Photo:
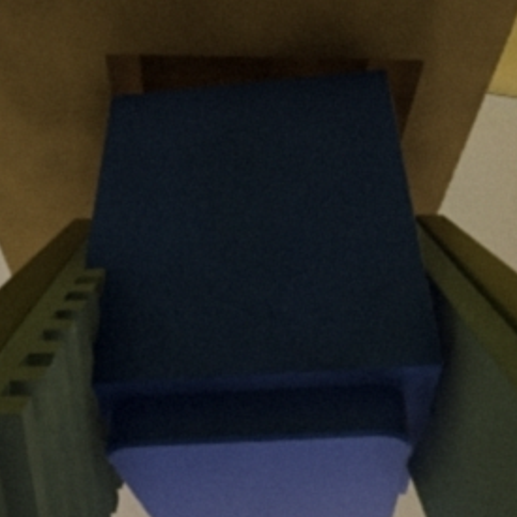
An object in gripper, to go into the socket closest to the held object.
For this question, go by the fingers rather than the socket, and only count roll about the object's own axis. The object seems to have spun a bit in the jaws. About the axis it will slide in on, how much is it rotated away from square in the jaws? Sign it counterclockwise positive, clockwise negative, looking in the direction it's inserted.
6°

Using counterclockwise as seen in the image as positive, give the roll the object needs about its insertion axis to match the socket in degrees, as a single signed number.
-8

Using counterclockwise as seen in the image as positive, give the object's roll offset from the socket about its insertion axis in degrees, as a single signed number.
8

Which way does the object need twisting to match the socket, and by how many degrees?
Clockwise, 8°
